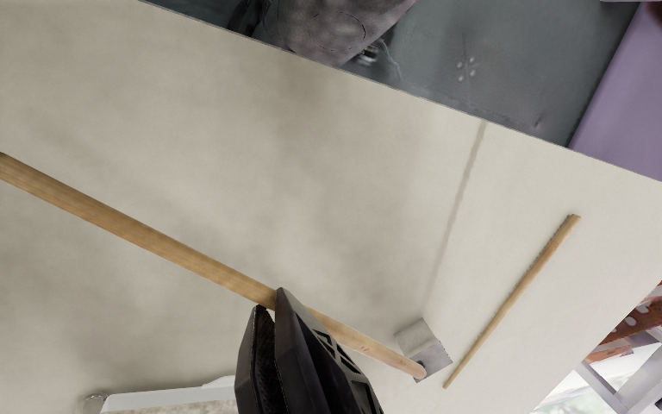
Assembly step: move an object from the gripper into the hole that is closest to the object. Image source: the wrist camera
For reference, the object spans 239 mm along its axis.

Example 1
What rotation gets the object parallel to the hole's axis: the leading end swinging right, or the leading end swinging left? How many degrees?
Left, 21 degrees

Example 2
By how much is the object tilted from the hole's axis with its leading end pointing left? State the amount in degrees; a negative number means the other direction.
-21

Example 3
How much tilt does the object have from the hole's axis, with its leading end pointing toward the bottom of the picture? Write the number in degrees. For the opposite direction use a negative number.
+16

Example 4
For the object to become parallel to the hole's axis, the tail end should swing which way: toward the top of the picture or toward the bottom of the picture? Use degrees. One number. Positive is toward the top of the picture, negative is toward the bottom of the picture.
-16

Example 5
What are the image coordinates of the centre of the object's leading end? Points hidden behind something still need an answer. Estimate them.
(421, 372)

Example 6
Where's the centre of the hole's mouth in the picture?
(419, 367)

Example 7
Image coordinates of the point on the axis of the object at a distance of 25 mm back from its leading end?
(407, 366)

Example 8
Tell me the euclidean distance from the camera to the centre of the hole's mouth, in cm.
27.5 cm

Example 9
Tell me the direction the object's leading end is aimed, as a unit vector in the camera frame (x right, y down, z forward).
[0.54, 0.52, 0.67]

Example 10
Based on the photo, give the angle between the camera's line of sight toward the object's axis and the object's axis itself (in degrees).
21 degrees

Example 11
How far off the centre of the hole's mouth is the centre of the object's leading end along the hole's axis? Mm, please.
Unclear from nearly end-on: probably 0 to 27 mm. A look from the side would settle it.

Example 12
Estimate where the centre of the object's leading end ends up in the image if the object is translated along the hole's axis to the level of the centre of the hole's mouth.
(420, 368)
